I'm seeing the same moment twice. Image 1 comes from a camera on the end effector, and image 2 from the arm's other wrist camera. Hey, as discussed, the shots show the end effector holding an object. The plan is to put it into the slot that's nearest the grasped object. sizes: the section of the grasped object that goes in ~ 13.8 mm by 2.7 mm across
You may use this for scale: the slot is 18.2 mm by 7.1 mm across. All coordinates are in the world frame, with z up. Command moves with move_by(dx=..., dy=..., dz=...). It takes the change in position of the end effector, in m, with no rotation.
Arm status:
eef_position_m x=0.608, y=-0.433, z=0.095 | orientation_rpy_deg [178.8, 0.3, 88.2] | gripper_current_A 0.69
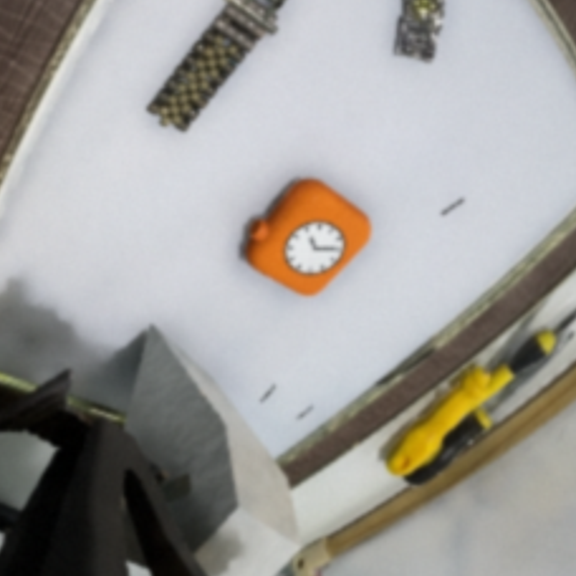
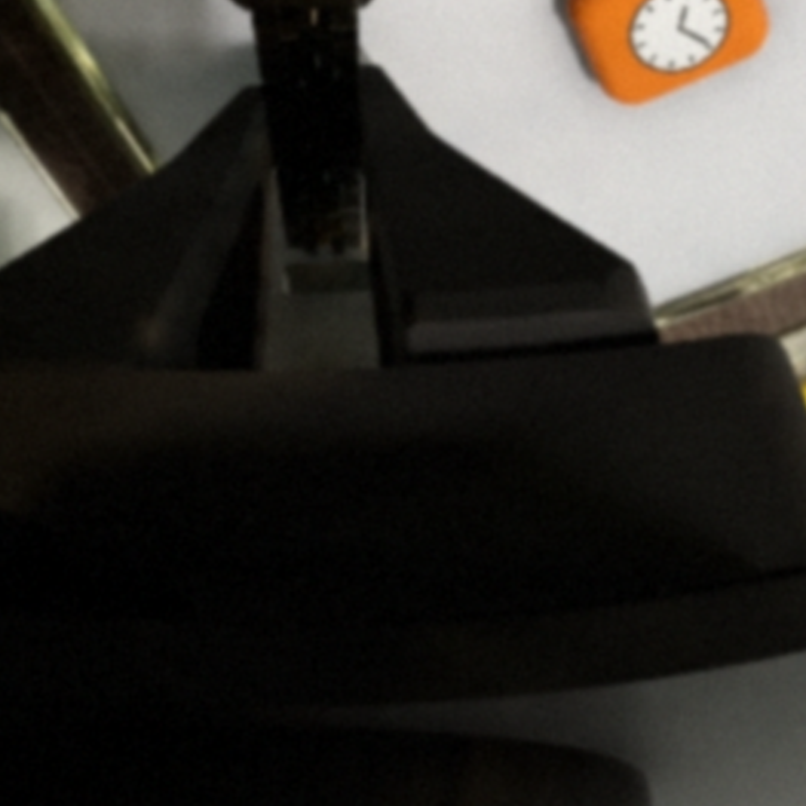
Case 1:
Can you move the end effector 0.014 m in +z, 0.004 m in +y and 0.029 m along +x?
move_by(dx=0.029, dy=0.004, dz=0.014)
